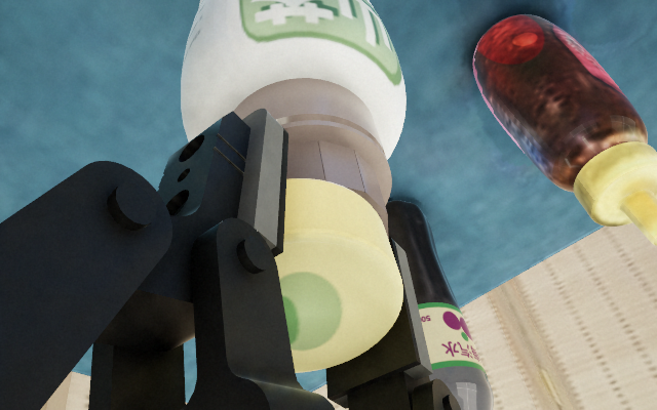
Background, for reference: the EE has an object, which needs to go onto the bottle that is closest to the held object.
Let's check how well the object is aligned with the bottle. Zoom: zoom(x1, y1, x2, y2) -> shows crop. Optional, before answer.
zoom(160, 20, 550, 410)
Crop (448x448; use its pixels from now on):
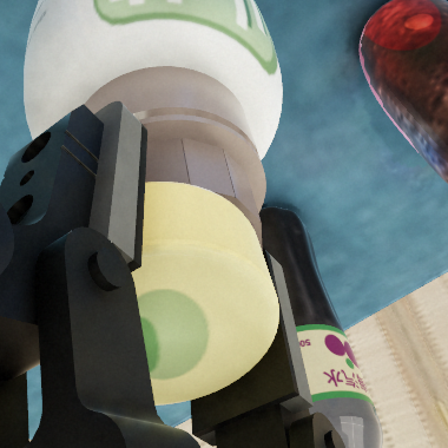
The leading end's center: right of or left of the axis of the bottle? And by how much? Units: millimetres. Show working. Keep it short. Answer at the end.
Leading end at (155, 264), bottle at (177, 252)
Gap along the axis ≈ 2.7 mm
Pushed straight on, it lands at (154, 254)
Its miss has a component of 23.0 px left
Scale that way ≈ 5.14 px/mm
Offset = 23.0 / 5.14 = 4.5 mm
=> 4.5 mm left
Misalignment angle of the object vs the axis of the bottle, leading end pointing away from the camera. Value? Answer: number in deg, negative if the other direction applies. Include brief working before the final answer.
Leading end at (155, 264)
10 mm back along its center line: (159, 302)
If it were straight, that would be at (160, 307)
The difference has a component of 4.2 px closer to the camera
At about 3.33 px/mm, that's 4.2 / 3.33 = 1.3 mm
Its tail end leans asin(1.3 / 10) = 7° that way, so its leading end points farther from the camera
=> 7
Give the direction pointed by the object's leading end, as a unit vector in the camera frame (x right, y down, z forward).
[-0.13, -0.61, 0.79]
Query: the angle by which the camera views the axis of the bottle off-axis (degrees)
49
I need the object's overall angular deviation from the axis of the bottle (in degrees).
7
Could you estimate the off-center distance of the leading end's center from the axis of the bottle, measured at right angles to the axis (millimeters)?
4.5
